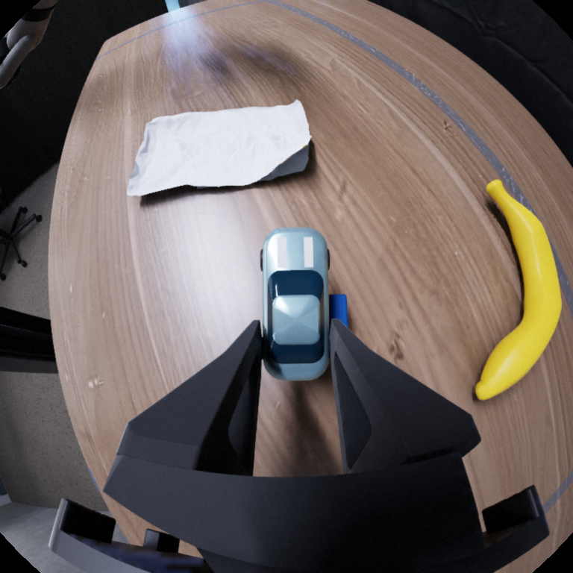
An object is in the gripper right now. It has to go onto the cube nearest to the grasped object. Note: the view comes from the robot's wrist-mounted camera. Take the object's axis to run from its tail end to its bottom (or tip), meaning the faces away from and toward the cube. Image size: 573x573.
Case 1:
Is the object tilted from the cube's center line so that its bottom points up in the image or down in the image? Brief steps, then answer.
Bottom at [295, 304]
20 mm back along its center line: [296, 303]
If it were straight, that would be at [295, 294]
The difference has a component of 8.4 px down in the image
At about 2.35 px/mm, that's 8.4 / 2.35 = 3.6 mm
Its tail end leans asin(3.6 / 20) = 10° that way, so its bottom points up in the image
So: Up

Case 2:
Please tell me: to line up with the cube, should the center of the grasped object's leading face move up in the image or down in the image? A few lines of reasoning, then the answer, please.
Bottom at [295, 304], cube at [324, 317]
Gap along the axis ≈ 9.6 mm
Pushed straight on, it lands at [295, 307]
Its miss has a component of 10.1 px up in the image
Scale that way ≈ 1.87 px/mm
Offset = 10.1 / 1.87 = 5.4 mm
So: Down

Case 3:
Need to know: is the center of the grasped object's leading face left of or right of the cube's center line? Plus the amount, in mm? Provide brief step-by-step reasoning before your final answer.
Bottom at [295, 304], cube at [324, 317]
Gap along the axis ≈ 9.6 mm
Pushed straight on, it lands at [295, 307]
Its miss has a component of 29.4 px left
Scale that way ≈ 1.9 px/mm
Offset = 29.4 / 1.9 = 15.5 mm
So: Left, 15.5 mm

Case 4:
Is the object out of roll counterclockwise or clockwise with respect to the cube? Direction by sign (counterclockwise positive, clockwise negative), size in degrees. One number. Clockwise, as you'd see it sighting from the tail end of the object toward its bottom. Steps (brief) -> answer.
Across its bottom, its midline runs from [294, 254] to [295, 354]
Matched to the cube, that would run from [294, 254] to [296, 354]
So it's rolled about 1° clockwise
So: -1
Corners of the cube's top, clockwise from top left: [299, 294], [347, 292], [350, 340], [300, 342]
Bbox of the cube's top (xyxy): [299, 292, 350, 342]
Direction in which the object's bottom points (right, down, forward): [0.01, 0.09, 1.00]
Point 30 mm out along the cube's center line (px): [333, 306]
